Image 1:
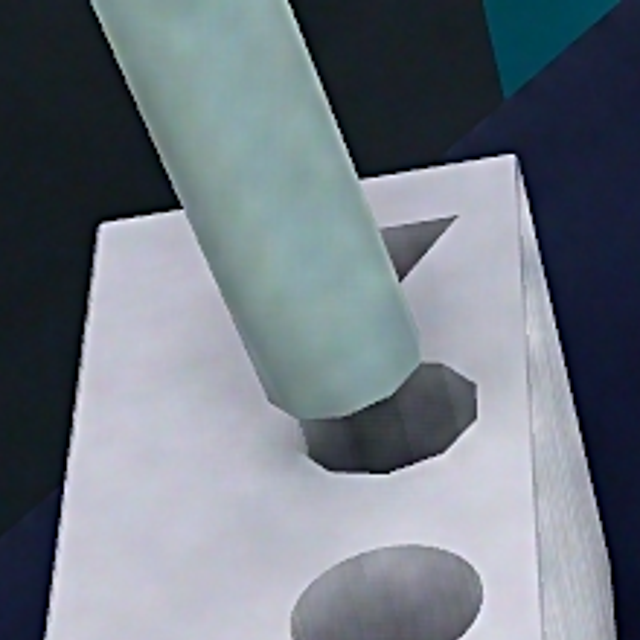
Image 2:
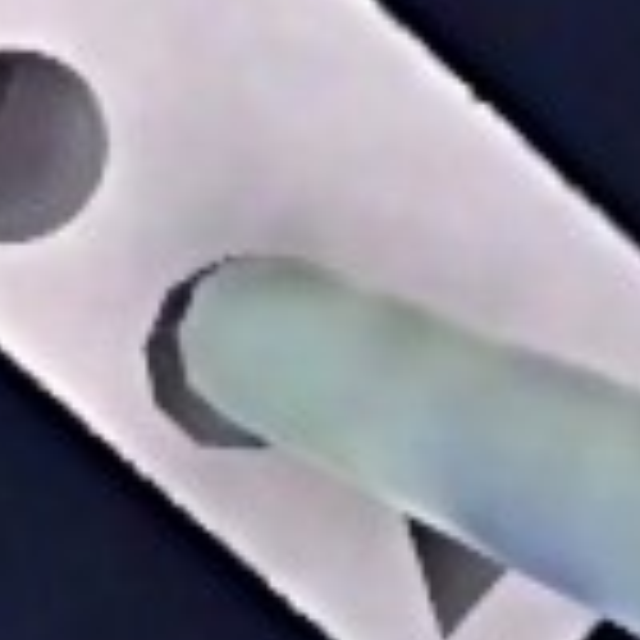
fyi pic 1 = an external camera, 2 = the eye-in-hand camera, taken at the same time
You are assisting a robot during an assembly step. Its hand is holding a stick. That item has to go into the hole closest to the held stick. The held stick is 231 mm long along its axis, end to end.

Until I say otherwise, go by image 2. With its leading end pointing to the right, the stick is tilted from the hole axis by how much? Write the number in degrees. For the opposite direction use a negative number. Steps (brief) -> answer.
Leading end at [261, 337]
50 mm back along its center line: [510, 450]
If it were straight, that would be at [452, 510]
The difference has a component of 58.9 px to the right
At about 15.51 px/mm, that's 58.9 / 15.51 = 3.8 mm
Its tail end leans asin(3.8 / 50) = 4° that way, so its leading end points to the left
Final answer: -4
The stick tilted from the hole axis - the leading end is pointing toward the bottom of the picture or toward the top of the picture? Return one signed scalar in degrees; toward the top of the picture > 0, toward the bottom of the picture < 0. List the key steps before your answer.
Leading end at [261, 337]
50 mm back along its center line: [510, 450]
If it were straight, that would be at [452, 510]
The difference has a component of 56.3 px toward the top of the picture
At about 15.66 px/mm, that's 56.3 / 15.66 = 3.6 mm
Its tail end leans asin(3.6 / 50) = 4° that way, so its leading end points toward the bottom of the picture
Final answer: -4
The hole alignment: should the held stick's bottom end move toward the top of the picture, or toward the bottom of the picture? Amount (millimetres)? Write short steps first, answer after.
Leading end at [261, 337], hole at [242, 353]
Gap along the axis ≈ 6.7 mm
Pushed straight in, it lands at [240, 318]
Its miss has a component of 35.2 px toward the top of the picture
Scale that way ≈ 12.98 px/mm
Offset = 35.2 / 12.98 = 2.7 mm
Final answer: down, 2.7 mm
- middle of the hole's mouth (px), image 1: [386, 416]
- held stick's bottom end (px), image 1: [345, 368]
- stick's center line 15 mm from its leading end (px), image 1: [279, 212]
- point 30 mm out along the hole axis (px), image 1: [298, 96]
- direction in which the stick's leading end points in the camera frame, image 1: [0.23, 0.73, 0.64]
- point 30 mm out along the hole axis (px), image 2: [344, 449]
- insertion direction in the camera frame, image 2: [-0.21, -0.16, 0.96]
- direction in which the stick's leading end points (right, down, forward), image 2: [-0.29, -0.08, 0.95]
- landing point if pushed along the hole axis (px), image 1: [364, 435]
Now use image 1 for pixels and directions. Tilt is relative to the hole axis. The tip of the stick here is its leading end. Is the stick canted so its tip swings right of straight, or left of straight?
Right
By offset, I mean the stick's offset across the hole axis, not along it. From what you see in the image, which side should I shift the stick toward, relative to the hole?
The right
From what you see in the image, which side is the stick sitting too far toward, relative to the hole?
The left
